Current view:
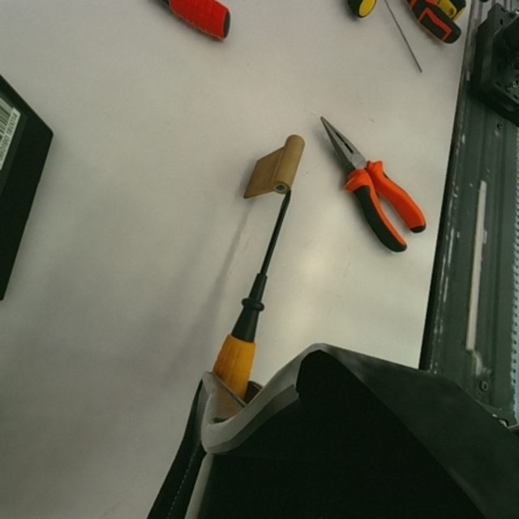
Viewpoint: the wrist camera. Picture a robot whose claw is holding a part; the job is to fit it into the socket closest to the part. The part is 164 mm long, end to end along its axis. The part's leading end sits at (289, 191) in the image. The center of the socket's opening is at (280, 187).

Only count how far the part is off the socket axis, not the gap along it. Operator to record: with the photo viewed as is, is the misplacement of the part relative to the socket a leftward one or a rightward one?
Rightward
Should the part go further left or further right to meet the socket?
left
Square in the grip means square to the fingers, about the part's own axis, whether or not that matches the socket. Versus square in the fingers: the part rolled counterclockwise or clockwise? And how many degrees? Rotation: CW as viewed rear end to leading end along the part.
Hard to tell from this view: probably between 33° clockwise and 10° counterclockwise. I'd look again from closer, or from another side.
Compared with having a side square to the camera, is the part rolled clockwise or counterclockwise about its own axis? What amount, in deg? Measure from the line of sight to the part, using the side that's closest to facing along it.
Can't tell exactly from this view: probably between 52° clockwise and 9° clockwise. A closer look or another angle would help.
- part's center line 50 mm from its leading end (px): (269, 251)
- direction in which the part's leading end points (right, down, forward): [0.31, -0.92, 0.24]
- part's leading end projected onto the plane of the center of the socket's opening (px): (289, 189)
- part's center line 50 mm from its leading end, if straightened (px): (269, 251)
